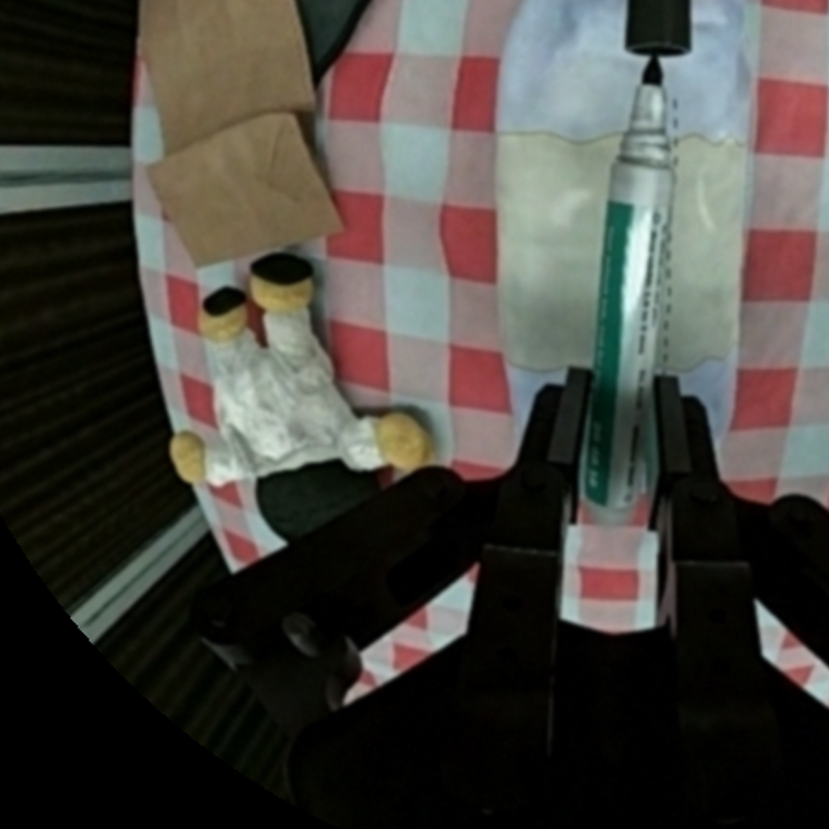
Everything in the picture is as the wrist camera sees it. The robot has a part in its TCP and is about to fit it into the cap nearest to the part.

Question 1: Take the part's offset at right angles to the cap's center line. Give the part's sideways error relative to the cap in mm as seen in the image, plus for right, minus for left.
-0.7 mm
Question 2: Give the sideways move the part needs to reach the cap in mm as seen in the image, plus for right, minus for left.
+0.7 mm
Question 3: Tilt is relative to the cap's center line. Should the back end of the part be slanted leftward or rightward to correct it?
It should be slanted rightward.
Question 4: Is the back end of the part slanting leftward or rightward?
It slants leftward.
